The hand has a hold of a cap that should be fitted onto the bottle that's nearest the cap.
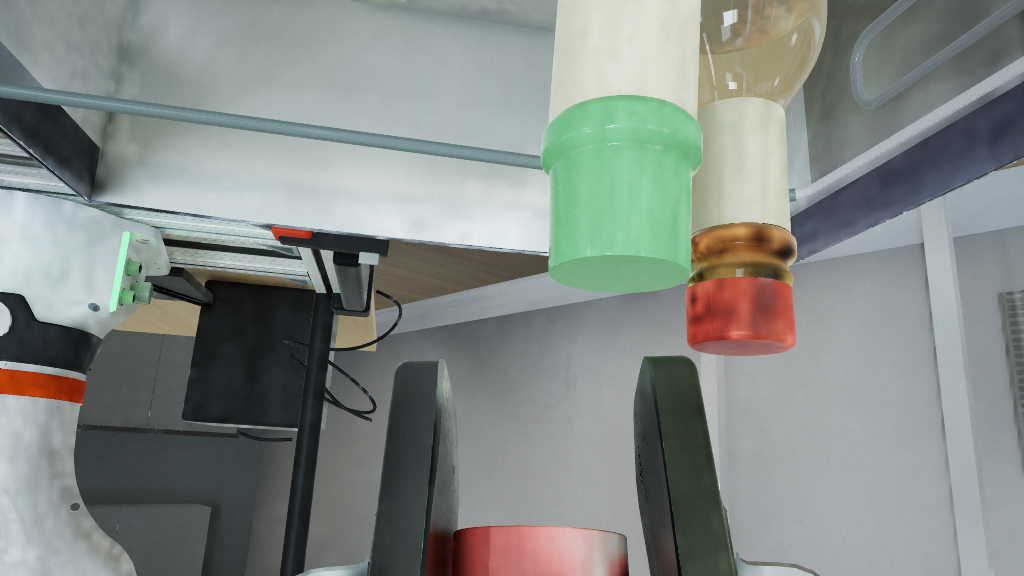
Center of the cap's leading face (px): (539, 535)
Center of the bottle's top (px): (618, 276)
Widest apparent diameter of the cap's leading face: 173 px
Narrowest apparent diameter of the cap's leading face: 17 px
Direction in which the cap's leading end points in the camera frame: [0.03, -0.90, 0.43]
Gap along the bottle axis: 37.7 mm
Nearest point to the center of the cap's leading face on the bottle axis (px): (616, 541)
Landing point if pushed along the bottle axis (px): (548, 278)
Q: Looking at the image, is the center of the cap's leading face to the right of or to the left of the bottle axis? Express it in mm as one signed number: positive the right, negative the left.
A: -10.6
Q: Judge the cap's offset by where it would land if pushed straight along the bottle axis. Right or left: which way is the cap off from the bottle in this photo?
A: It's off to the left.
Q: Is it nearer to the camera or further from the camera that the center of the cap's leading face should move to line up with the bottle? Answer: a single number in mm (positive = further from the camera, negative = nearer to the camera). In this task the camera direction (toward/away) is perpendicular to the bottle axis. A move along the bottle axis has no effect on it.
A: -2.0
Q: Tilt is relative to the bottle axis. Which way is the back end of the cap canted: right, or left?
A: It's canted right.
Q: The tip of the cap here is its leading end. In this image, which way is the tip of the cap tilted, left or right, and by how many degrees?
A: Left, 2 degrees
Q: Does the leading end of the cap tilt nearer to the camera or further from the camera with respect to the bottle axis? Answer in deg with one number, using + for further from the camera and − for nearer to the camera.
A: 11
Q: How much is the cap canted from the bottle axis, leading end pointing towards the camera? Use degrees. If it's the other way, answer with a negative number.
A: -11
